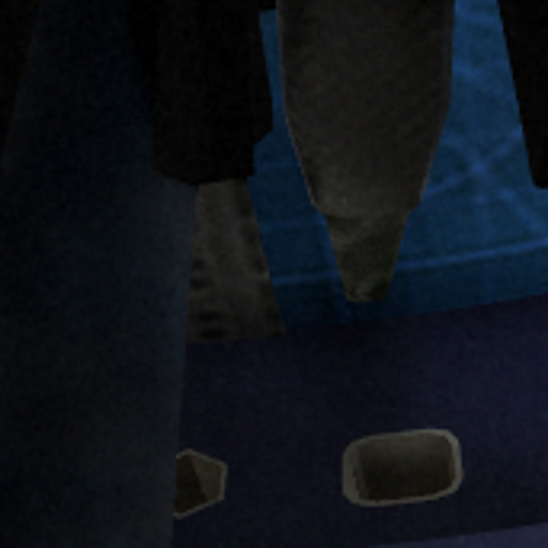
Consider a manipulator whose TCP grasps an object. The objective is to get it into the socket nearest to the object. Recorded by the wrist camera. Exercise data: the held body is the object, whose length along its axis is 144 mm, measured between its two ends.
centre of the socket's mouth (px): (401, 466)
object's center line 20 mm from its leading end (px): (365, 164)
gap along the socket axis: 31.7 mm
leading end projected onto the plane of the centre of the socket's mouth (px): (402, 478)
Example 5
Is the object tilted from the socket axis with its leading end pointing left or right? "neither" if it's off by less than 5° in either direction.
left
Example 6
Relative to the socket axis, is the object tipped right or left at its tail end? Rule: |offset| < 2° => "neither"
right
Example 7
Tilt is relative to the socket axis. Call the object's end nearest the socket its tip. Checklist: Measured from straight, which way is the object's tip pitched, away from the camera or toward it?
The tip is pitched 9° away from the camera.
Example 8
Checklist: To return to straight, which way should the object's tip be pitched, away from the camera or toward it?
The tip should be pitched 9° toward the camera.
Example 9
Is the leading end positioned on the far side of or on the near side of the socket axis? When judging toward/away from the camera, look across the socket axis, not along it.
near side
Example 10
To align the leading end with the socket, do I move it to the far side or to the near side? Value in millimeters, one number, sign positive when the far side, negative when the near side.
1.9
